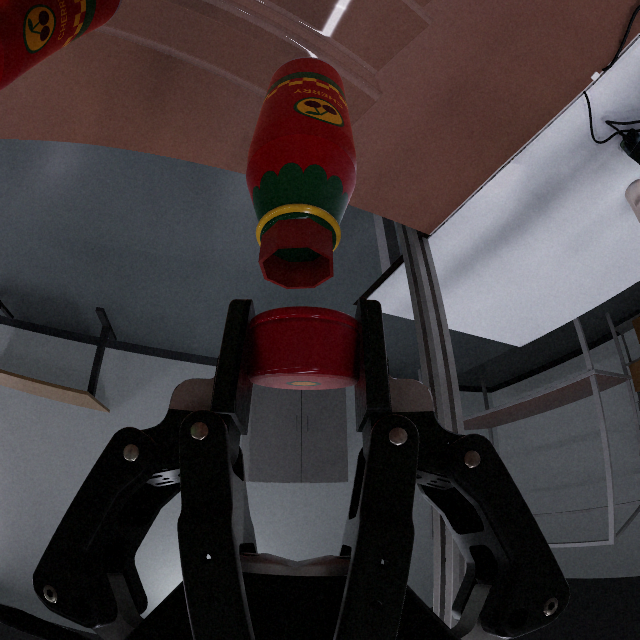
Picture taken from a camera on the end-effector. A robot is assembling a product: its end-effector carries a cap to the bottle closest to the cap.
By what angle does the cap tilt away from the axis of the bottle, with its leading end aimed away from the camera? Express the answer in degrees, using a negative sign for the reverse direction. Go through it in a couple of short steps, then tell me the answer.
If it were straight, the cap would be seen about 64° from end-on
It's seen about 72° from end-on
Its rear end leans 72 - 64 = 8° further from the camera, so its leading end points nearer to the camera
So: -8

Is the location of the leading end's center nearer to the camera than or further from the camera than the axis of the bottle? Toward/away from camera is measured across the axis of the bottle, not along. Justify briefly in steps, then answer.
Leading end at x=304, y=325, bottle at x=296, y=268
Gap along the axis ≈ 28.7 mm
Pushed straight on, it lands at x=305, y=255
Its miss has a component of 13.4 px nearer to the camera
Scale that way ≈ 1.6 px/mm
Offset = 13.4 / 1.6 = 8.4 mm
So: nearer
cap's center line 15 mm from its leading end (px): x=303, y=371
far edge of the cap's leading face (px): x=303, y=340
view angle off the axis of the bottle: 54°
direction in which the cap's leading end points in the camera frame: [0.00, -0.94, 0.33]
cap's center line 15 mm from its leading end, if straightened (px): x=304, y=369
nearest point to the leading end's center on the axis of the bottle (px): x=294, y=336
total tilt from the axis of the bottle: 8°
